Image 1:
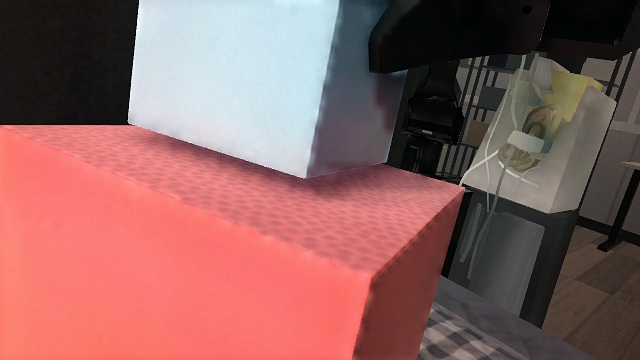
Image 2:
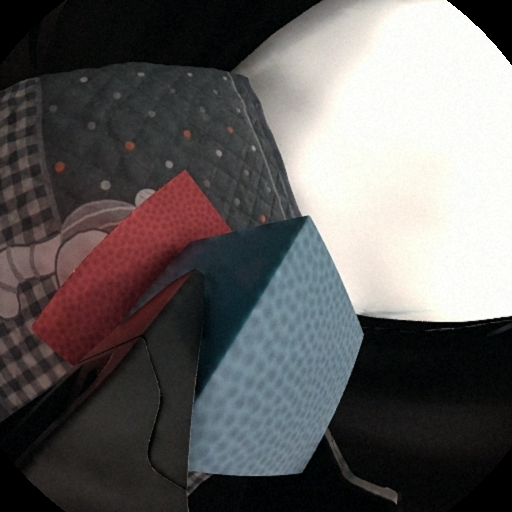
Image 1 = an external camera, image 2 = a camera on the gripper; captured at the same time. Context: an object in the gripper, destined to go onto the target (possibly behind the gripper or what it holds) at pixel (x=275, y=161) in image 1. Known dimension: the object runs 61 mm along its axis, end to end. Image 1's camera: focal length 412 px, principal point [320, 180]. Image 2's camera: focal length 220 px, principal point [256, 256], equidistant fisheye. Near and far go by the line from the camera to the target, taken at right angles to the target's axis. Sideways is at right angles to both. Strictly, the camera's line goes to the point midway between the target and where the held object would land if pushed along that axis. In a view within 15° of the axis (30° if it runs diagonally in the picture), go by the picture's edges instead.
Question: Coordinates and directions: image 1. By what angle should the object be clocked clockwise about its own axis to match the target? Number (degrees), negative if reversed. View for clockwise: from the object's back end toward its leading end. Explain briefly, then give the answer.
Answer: Across its leading end, its midline runs from [201, 125] to [354, 169]
Matched to the target, that would run from [200, 125] to [355, 169]
So it's rolled about 0°
=> 0

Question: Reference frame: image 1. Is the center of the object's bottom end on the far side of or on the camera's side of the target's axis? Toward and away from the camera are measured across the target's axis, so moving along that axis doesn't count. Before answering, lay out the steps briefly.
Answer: Image 1: leading end at [270, 145], target at [275, 161]
Image 2: leading end at [193, 334], target at [187, 316]
Let g be the gap along the axis, d the offset away from image 1's camera, and s the offset to the right in image 1
s ≈ -2.2 mm
In image 1 it looks 4.8 mm out along the axis: 0.98 g + 0.21 d = 4.8
In image 2 it looks 7.0 mm across the axis (down is positive): 0.98 d + 0.21 s = 7.0
Solving: g = 3.3 mm, d = 7.6 mm
=> Far side

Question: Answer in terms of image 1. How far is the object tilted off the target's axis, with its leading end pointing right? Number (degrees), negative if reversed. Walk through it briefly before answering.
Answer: Leading end at [270, 145]
30 mm back along its center line: [287, 48]
If it were straight, that would be at [287, 48]
The difference has a component of 0.3 px right
At about 3.35 px/mm, that's 0.3 / 3.35 = 0.1 mm
Its back end leans asin(0.1 / 30) = 0° that way
=> 0

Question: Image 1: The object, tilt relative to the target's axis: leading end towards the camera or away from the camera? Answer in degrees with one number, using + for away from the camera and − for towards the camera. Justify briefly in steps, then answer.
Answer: If it were straight, the object would be seen about 80° from end-on
It's seen about 81° from end-on
Its back end leans 81 - 80 = 1° away from the camera, so its leading end points towards the camera
=> -1
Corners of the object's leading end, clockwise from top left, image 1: [126, 124], [252, 126], [386, 162], [304, 180]
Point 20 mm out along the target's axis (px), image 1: [287, 95]
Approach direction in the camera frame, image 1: [-0.19, 0.95, 0.23]
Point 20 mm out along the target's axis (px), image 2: [211, 323]
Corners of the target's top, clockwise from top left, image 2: [185, 168], [284, 298], [205, 434], [28, 330]
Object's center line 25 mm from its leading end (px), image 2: [226, 349]
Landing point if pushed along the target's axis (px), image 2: [190, 332]
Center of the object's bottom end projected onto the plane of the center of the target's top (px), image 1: [269, 155]
